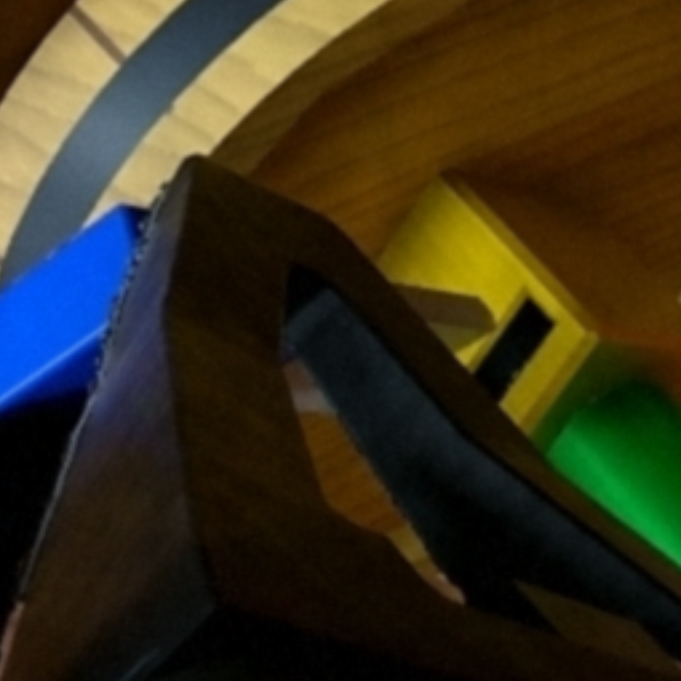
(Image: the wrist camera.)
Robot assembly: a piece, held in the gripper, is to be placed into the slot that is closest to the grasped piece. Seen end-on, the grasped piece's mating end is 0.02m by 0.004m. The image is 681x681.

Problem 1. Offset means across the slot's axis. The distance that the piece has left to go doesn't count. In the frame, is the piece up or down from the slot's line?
It's up from the line in the frame.
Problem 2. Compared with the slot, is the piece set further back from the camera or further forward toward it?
Further forward
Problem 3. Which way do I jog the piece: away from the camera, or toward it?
away
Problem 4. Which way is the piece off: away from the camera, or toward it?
toward
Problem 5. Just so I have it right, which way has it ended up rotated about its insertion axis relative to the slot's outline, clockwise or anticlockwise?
Clockwise
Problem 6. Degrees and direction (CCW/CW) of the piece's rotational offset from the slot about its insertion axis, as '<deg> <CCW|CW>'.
23.4 CW
